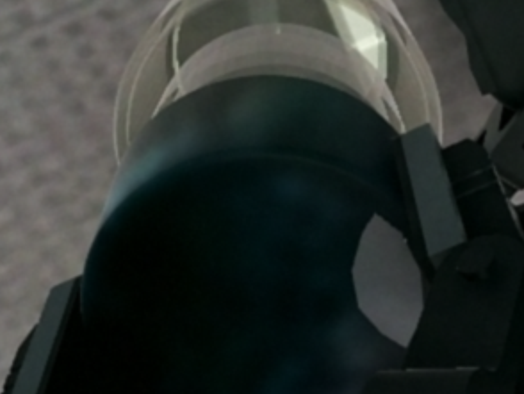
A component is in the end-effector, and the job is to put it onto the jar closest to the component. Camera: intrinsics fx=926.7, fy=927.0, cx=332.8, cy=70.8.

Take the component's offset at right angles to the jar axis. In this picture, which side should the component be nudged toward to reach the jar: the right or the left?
It should be nudged toward the right.

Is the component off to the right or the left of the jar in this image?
The left

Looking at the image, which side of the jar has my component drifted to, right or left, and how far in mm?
Left, 0.8 mm

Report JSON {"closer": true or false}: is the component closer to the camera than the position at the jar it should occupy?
{"closer": false}

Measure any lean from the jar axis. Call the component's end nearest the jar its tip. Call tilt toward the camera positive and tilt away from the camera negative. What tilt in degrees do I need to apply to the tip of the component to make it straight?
-9°

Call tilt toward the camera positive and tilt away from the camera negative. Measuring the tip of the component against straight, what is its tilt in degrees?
+9°
